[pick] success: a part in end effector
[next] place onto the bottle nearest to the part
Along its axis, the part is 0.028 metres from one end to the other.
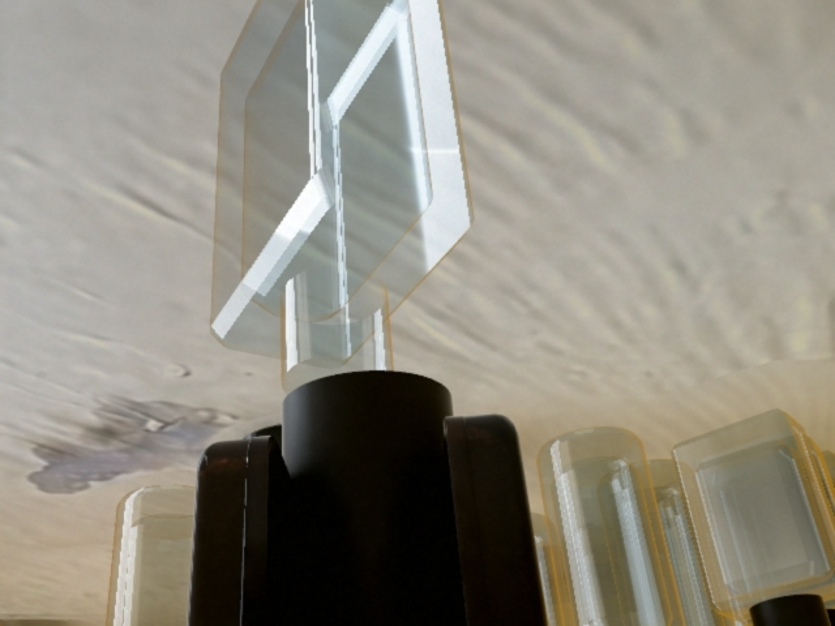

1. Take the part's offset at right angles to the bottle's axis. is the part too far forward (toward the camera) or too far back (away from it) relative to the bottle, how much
too far back, 3.4 mm

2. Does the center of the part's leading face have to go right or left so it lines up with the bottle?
Left

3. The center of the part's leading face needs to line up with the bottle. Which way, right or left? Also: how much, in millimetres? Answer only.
Left, 3.1 mm

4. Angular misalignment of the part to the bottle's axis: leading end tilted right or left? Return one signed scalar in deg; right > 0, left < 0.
0

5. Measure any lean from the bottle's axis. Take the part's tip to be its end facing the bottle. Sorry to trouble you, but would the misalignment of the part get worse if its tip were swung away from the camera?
No

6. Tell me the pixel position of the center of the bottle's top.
(338, 382)

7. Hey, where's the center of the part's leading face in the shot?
(367, 405)

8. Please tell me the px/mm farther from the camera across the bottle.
4.4

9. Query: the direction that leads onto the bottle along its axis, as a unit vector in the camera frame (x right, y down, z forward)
[-0.08, -0.84, 0.54]

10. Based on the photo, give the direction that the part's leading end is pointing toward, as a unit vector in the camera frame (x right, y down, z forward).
[-0.07, -0.88, 0.46]

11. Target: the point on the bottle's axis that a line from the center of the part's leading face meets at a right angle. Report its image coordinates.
(338, 393)

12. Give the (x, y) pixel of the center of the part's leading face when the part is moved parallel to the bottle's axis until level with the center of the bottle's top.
(366, 395)

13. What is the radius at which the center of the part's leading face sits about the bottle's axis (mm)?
4.6 mm

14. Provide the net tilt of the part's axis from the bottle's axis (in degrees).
5°
